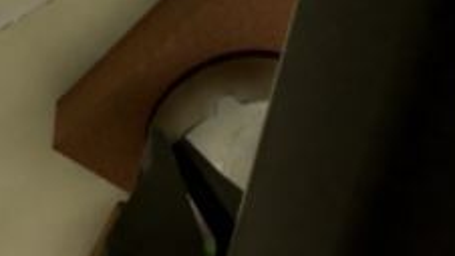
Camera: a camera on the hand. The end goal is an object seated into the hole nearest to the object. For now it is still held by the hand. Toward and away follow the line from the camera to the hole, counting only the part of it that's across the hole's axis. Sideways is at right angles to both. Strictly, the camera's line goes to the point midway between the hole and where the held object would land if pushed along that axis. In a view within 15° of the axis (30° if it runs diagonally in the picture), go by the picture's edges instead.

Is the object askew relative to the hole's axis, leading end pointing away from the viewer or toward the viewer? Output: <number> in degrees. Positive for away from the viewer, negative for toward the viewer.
3
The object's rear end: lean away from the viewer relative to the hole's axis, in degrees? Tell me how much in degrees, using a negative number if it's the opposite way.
-3
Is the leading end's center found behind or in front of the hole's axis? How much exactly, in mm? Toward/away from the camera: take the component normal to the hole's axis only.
0 mm
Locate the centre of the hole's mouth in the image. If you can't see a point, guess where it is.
[239, 133]
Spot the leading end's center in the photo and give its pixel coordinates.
[240, 141]
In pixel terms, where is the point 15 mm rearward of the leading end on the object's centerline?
[249, 163]
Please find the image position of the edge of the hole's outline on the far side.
[263, 192]
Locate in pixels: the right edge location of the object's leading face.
[330, 105]
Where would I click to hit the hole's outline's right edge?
[328, 97]
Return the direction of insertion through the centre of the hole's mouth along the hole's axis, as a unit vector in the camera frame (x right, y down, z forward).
[-0.18, -0.57, 0.80]
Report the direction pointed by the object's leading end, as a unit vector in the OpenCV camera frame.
[-0.14, -0.55, 0.83]
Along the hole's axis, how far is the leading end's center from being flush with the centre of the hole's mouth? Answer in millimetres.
5 mm
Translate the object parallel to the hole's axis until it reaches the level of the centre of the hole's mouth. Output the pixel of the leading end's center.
[237, 133]
